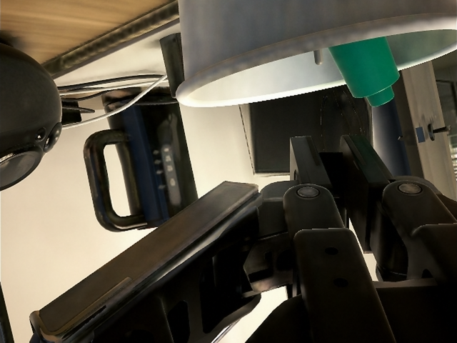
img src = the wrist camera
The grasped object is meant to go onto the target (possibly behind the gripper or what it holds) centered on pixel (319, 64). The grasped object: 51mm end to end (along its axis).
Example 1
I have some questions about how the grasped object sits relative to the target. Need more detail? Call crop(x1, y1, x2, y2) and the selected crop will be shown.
crop(250, 50, 400, 200)
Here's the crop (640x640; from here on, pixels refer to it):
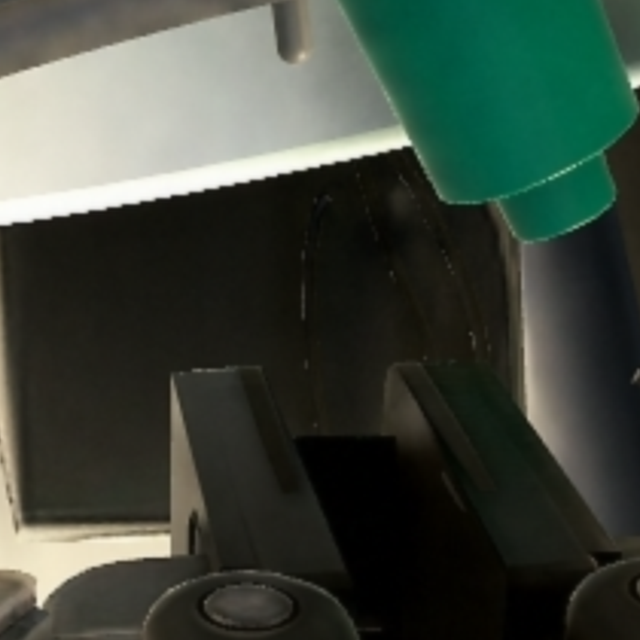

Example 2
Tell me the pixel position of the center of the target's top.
[298, 62]

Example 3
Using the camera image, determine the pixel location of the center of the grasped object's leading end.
[322, 437]

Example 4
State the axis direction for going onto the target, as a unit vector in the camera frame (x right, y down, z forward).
[-0.21, -0.98, -0.02]

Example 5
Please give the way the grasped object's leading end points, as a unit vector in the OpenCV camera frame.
[-0.04, -1.00, -0.05]

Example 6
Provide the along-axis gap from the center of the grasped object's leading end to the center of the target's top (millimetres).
27.3

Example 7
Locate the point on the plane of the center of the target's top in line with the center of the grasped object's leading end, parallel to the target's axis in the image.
[247, 84]

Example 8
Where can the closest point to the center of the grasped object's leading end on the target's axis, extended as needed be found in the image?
[376, 427]

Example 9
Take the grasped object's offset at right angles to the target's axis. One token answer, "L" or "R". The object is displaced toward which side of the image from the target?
L

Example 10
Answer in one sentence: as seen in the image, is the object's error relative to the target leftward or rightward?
Its error is leftward.

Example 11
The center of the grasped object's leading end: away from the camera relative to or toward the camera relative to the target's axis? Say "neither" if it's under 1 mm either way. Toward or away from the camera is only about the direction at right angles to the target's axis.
away

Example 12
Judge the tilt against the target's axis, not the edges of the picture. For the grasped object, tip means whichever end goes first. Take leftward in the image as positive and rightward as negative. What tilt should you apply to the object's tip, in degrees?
10°

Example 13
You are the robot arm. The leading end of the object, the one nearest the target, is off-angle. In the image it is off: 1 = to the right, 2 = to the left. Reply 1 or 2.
1

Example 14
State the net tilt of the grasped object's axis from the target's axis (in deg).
10
